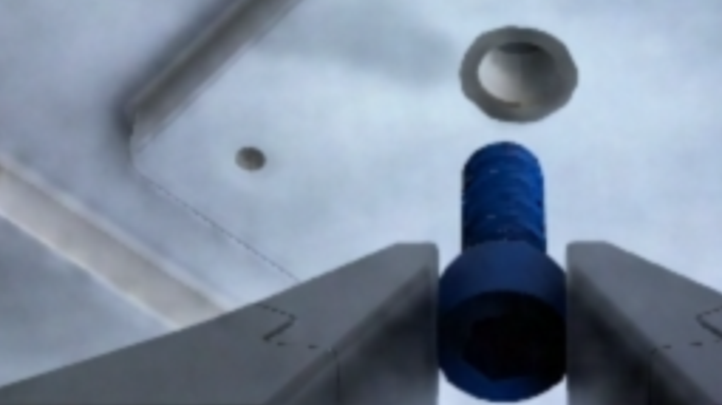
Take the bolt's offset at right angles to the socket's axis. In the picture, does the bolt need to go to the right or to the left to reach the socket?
It needs to go to the right.

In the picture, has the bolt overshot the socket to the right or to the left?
It has overshot to the left.

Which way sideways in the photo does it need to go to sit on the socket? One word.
right

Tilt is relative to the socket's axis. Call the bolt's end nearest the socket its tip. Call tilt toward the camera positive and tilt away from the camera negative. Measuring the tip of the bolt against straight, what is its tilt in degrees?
-6.6°

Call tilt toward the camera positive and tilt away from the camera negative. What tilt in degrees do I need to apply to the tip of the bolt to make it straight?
+6.6°
